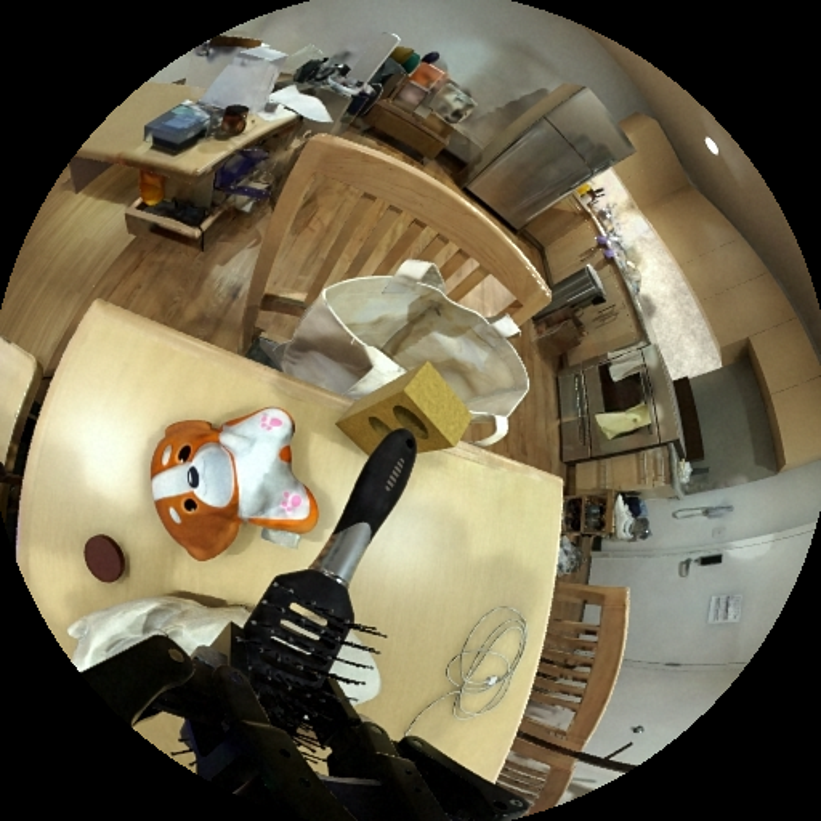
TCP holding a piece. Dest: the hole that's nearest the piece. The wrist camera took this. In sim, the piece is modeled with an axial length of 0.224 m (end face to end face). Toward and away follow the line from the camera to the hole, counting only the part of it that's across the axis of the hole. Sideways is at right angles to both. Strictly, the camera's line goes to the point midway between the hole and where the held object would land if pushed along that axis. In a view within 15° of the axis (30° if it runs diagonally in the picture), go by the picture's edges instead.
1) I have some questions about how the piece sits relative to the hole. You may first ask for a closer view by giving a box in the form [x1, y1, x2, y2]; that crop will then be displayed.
[240, 390, 470, 620]
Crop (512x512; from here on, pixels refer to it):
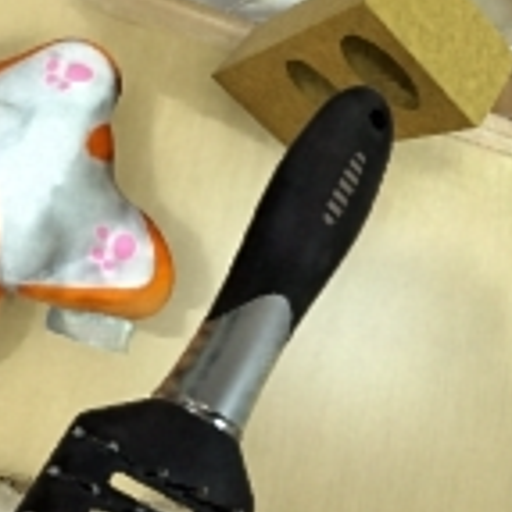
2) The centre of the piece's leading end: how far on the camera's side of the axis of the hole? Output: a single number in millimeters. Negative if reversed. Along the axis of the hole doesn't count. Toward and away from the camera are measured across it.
3
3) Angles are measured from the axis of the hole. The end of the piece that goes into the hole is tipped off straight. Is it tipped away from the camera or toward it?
away
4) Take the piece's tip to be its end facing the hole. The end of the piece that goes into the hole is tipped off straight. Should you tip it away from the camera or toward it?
toward
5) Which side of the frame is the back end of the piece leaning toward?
Right
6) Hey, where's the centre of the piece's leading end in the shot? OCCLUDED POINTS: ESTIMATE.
[377, 94]
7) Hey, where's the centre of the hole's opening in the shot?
[380, 74]
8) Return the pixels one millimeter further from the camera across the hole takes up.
1.6
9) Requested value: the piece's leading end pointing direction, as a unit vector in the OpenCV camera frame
[0.34, -0.60, 0.72]
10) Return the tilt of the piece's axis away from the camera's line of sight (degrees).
48°
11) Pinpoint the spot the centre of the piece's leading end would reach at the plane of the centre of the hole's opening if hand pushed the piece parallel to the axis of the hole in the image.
[390, 75]
